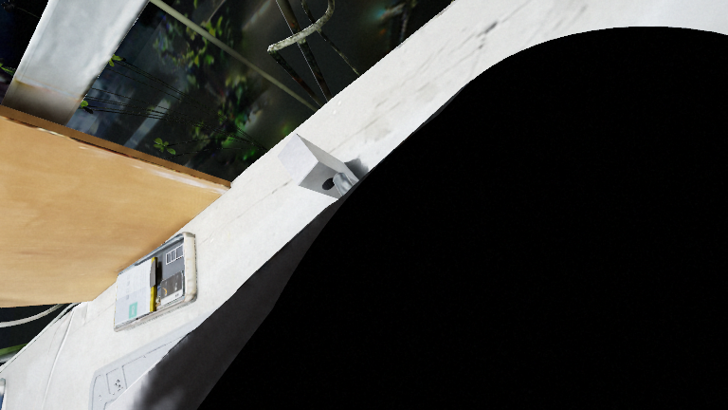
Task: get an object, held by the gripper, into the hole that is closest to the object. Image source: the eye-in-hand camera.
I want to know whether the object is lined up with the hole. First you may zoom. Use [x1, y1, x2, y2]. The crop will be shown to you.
[280, 100, 380, 200]
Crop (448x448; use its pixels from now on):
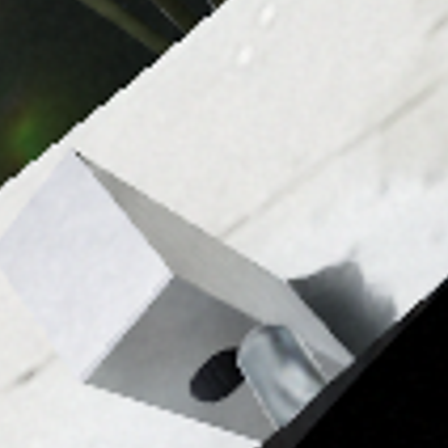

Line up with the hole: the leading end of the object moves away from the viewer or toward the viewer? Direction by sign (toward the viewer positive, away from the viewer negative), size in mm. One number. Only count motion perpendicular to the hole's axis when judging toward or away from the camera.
-7.7

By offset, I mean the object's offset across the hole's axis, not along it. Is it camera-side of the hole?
Yes.

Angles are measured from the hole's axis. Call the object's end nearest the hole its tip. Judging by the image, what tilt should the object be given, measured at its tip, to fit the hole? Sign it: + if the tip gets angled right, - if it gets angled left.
-6°

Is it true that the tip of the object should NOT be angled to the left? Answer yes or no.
no

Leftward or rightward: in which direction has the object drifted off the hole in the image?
Rightward

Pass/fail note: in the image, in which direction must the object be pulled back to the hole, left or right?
Left

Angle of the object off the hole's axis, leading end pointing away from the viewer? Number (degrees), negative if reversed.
8

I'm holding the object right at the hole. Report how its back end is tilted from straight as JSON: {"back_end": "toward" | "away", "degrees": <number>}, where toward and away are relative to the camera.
{"back_end": "toward", "degrees": 8}
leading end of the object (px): (263, 342)
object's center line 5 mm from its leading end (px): (278, 366)
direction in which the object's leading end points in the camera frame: [-0.46, -0.71, 0.54]
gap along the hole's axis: 5.3 mm
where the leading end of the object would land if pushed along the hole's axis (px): (243, 317)
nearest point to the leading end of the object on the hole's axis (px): (240, 400)
